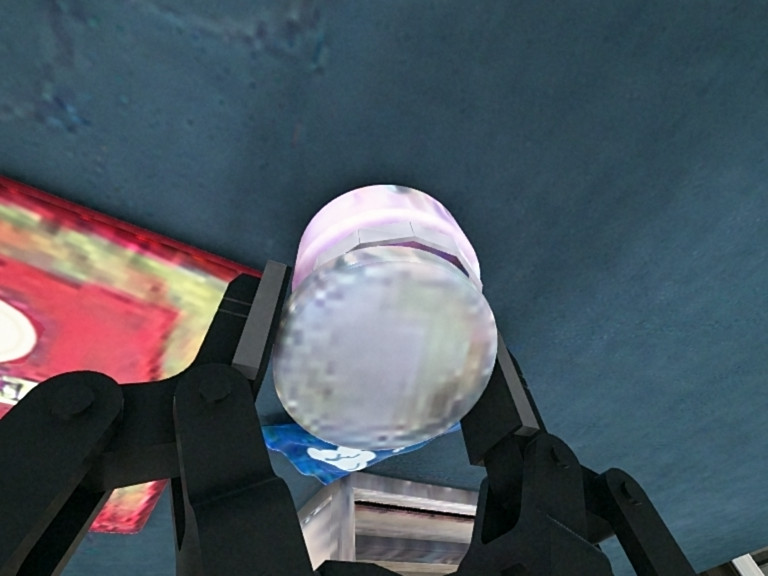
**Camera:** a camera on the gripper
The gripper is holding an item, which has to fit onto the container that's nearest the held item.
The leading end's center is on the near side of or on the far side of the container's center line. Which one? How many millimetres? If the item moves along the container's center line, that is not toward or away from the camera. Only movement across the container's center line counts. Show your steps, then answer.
Leading end at (384, 347), container at (394, 315)
Gap along the axis ≈ 9.4 mm
Pushed straight on, it lands at (380, 324)
Its miss has a component of 5.9 px to the far side
Scale that way ≈ 2.41 px/mm
Offset = 5.9 / 2.41 = 2.4 mm
Answer: far side, 2.4 mm
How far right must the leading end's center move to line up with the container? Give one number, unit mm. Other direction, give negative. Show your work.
Leading end at (384, 347), container at (394, 315)
Gap along the axis ≈ 9.4 mm
Pushed straight on, it lands at (380, 324)
Its miss has a component of 15.2 px left
Scale that way ≈ 3.32 px/mm
Offset = 15.2 / 3.32 = 4.6 mm
Answer: 4.6
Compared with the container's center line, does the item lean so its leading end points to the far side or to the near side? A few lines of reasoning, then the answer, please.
If it were straight, the item would be seen about 48° from end-on
It's seen about 34° from end-on
Its tail end leans 48 - 34 = 14° to the near side, so its leading end points to the far side
Answer: far side
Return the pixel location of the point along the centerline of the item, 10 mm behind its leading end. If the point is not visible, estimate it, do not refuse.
(389, 368)
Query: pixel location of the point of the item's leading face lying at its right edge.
(486, 324)
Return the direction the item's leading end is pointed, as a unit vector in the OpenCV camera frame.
[-0.15, -0.40, 0.90]
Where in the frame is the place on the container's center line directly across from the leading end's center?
(398, 338)
